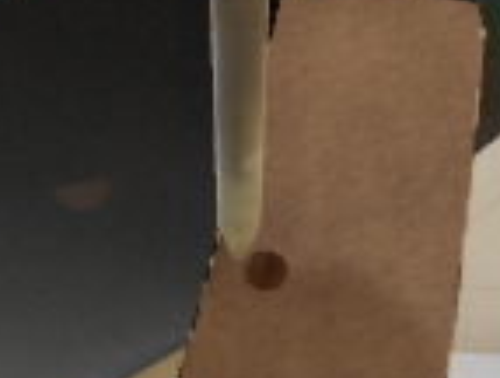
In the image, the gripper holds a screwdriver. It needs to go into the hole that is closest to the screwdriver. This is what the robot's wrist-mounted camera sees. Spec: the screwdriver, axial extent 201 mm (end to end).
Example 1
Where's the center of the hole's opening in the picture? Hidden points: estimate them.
(265, 270)

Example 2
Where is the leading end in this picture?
(238, 253)

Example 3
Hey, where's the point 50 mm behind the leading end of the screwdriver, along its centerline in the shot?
(235, 95)

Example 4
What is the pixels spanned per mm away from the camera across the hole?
5.5

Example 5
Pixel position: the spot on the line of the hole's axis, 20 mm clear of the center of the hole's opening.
(286, 213)

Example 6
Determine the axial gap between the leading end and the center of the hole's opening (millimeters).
5.4 mm

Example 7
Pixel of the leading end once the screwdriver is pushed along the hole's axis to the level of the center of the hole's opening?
(233, 268)

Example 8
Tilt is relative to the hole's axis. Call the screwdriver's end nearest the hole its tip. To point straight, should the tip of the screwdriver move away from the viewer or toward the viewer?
toward

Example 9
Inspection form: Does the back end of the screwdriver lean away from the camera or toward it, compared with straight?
The back end leans 6° toward the camera.

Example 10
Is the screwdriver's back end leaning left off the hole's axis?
Yes

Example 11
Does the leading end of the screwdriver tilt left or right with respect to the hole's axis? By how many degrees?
Right, 7°
